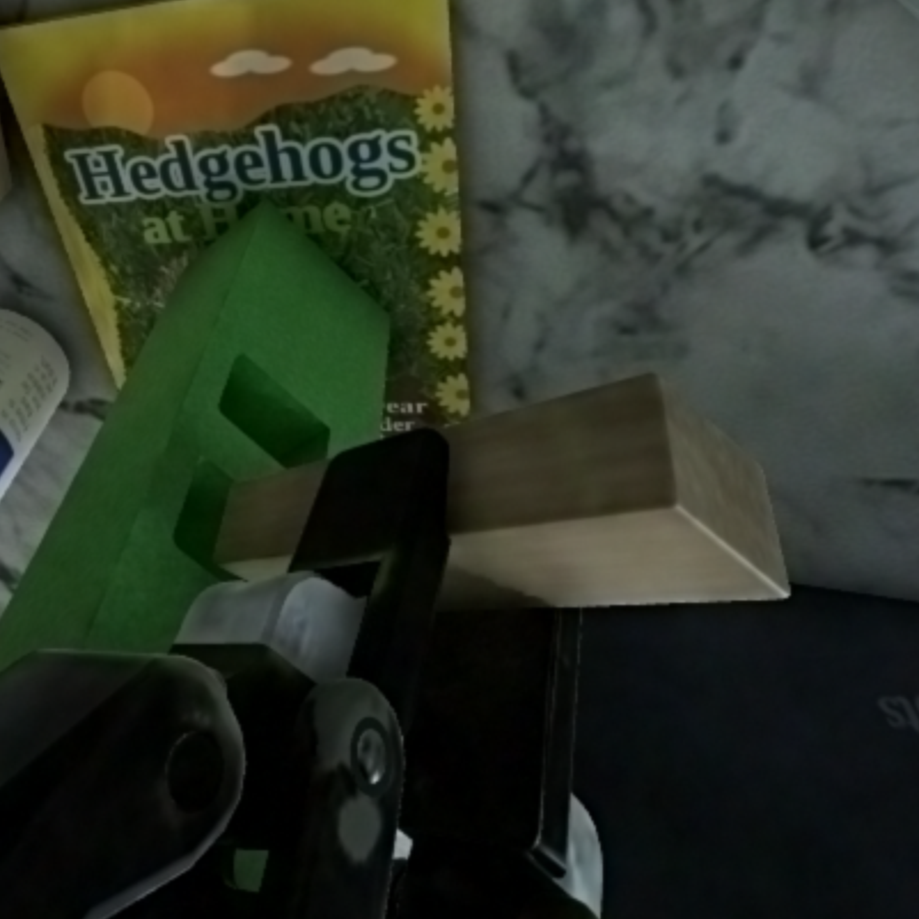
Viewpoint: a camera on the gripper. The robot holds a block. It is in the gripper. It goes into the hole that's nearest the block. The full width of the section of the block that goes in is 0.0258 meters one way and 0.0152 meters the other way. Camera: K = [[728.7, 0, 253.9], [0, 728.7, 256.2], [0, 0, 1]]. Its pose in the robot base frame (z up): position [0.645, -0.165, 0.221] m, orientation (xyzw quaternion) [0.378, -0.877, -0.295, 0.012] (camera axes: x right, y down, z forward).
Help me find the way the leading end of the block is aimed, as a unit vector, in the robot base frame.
[0.03, 0.97, -0.24]
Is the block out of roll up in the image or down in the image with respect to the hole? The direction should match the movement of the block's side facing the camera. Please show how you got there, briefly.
Across its leading end, its midline runs from (263, 592) to (280, 511)
Matched to the hole, that would run from (258, 588) to (286, 514)
So it's rolled about 11° down in the image
Answer: down
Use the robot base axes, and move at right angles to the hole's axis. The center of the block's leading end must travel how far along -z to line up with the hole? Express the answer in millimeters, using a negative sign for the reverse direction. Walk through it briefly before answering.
Move down in the image ≈ -3.0 mm, along [-0.77, 0.00, 0.64]
Move farther from the camera ≈ 1.0 mm, along [-0.64, 0.00, -0.77]
z: -3.0 × 0.64 + 1.0 × -0.77 = -2.7 mm
Answer: 2.7
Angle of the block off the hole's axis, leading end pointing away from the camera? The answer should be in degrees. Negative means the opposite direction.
9
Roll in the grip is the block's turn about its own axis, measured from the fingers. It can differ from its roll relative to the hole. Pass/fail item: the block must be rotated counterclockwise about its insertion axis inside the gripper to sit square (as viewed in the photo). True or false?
False
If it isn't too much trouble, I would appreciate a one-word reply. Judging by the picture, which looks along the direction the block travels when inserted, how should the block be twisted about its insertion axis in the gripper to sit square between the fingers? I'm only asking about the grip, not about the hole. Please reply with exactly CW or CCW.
CW
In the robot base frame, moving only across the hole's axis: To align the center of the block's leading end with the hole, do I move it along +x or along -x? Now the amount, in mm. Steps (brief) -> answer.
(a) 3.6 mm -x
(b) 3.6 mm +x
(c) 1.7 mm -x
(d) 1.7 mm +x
Move down in the image ≈ -3.0 mm, along [-0.77, 0.00, 0.64]
Move farther from the camera ≈ 1.0 mm, along [-0.64, 0.00, -0.77]
x: -3.0 × -0.77 + 1.0 × -0.64 = 1.7 mm
Answer: d
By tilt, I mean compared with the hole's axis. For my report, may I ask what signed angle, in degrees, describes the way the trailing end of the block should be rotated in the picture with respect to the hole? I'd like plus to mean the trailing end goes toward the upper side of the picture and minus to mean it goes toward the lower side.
+10°
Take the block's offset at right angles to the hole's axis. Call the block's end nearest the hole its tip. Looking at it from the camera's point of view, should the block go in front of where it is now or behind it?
behind
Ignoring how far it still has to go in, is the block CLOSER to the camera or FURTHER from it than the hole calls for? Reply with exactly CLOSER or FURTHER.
CLOSER
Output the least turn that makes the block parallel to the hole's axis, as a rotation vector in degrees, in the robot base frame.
[14, 0, 2]
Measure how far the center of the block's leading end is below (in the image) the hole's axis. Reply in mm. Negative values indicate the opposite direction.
3.0
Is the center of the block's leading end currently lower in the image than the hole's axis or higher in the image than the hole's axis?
lower
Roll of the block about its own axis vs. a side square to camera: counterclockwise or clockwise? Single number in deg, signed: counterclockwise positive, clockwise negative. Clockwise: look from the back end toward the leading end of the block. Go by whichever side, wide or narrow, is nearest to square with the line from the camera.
-28
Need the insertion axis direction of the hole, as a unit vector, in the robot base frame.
[0.00, 1.00, 0.00]
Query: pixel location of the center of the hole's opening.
(247, 543)
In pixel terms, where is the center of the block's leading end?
(272, 550)
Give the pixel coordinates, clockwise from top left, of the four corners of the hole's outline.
(201, 453), (312, 543), (297, 640), (169, 543)
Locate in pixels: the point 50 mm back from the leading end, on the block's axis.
(511, 510)
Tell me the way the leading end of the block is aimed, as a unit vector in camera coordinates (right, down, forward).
[-0.63, 0.38, 0.68]
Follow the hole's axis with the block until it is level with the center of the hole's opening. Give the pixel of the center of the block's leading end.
(250, 561)
